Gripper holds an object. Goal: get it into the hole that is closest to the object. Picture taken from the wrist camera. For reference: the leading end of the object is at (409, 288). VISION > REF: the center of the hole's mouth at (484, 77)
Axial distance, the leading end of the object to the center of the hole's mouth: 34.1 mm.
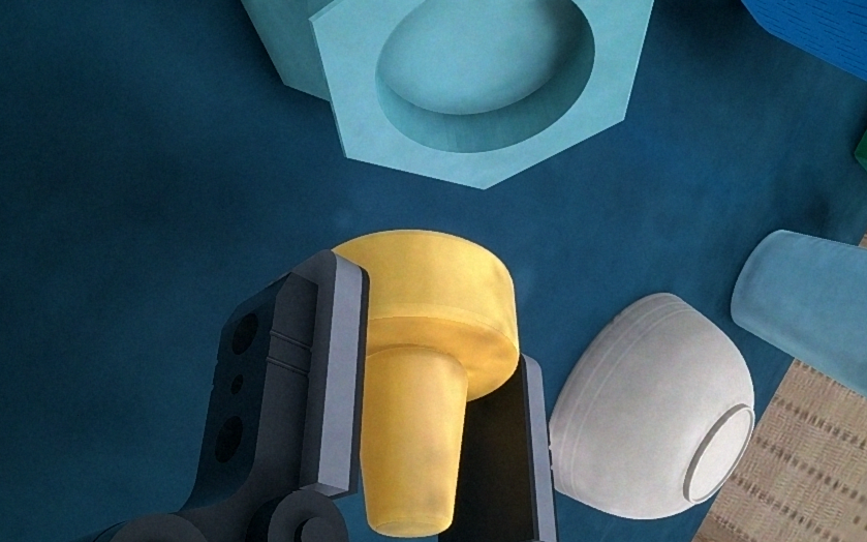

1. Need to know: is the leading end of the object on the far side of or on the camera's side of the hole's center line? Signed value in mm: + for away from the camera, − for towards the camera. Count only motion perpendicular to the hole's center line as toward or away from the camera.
15.4
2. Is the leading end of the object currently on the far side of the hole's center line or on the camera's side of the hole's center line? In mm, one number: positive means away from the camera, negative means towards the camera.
15.4
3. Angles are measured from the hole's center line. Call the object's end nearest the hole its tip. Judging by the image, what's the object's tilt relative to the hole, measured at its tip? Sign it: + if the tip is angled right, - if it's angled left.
5°
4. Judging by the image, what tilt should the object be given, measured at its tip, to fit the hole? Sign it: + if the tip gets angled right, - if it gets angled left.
-5°
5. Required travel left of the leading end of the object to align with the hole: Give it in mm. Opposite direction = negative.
-20.4
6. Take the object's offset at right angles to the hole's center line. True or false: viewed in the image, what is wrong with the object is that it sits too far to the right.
False
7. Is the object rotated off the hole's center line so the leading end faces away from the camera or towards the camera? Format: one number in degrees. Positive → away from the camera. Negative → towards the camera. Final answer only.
3
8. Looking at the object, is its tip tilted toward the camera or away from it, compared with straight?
away
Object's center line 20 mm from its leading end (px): (409, 384)
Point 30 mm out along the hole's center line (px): (511, 203)
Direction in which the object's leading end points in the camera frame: [-0.02, -0.87, 0.49]
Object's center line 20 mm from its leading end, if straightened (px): (421, 385)
